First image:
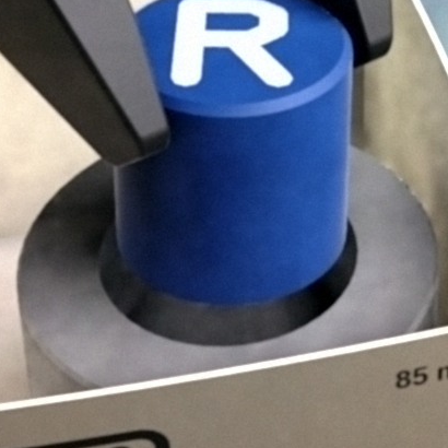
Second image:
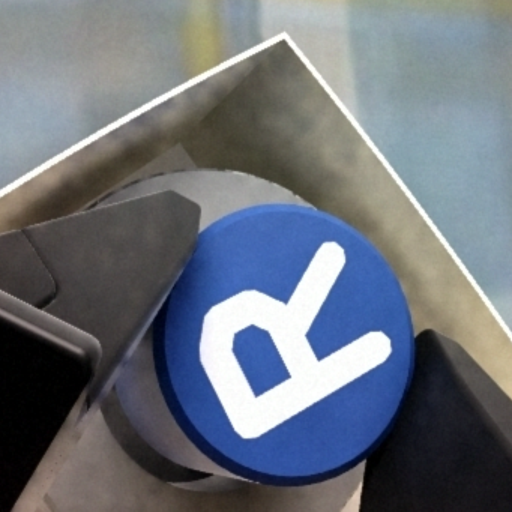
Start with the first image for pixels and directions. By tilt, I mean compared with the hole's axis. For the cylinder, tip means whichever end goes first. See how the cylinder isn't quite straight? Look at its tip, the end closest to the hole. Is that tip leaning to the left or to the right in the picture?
Left
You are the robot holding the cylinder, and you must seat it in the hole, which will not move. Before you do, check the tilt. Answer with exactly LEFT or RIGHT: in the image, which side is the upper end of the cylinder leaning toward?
RIGHT
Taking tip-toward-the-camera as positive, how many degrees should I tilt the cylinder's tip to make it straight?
-3 degrees
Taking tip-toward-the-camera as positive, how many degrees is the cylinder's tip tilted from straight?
3 degrees
